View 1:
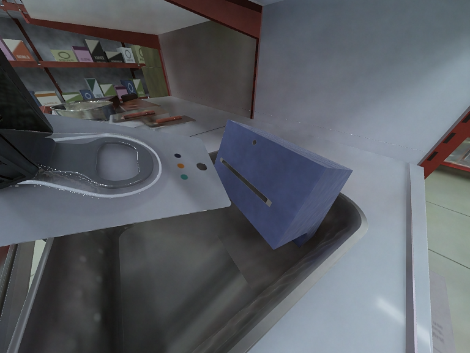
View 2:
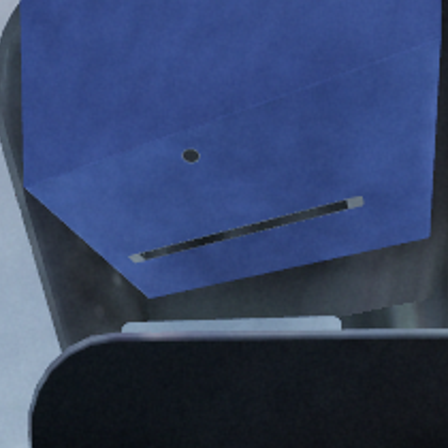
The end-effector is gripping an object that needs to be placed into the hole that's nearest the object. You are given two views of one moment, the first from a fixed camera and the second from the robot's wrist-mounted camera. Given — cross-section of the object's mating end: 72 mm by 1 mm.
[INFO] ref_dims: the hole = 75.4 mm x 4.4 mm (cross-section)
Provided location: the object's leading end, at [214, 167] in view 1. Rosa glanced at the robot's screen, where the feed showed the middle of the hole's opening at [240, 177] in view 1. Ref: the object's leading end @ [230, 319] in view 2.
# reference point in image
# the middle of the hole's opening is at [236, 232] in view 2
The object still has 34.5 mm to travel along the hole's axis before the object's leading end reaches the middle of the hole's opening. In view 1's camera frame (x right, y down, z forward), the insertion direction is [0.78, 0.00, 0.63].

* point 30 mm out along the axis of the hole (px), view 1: [214, 177]
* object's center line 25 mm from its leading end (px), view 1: [183, 166]
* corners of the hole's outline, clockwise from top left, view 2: [139, 253], [346, 199], [348, 208], [145, 260]
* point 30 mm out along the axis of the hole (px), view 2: [236, 320]
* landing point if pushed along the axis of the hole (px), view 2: [229, 212]
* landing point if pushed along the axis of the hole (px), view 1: [245, 168]
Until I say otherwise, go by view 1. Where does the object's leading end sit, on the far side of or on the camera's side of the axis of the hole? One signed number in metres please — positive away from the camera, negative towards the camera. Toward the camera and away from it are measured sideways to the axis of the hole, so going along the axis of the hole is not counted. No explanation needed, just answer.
-0.0067
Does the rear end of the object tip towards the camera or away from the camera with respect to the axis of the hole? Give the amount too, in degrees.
0 deg
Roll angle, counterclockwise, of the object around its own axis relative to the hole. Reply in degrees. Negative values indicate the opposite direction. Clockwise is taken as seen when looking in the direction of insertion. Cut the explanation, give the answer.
-19
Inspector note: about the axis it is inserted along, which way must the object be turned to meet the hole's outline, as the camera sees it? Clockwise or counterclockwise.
counterclockwise
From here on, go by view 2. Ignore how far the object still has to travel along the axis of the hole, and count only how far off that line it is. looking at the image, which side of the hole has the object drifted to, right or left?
left
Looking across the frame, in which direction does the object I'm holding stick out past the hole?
To the left.
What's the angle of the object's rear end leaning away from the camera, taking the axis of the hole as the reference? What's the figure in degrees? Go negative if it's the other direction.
0
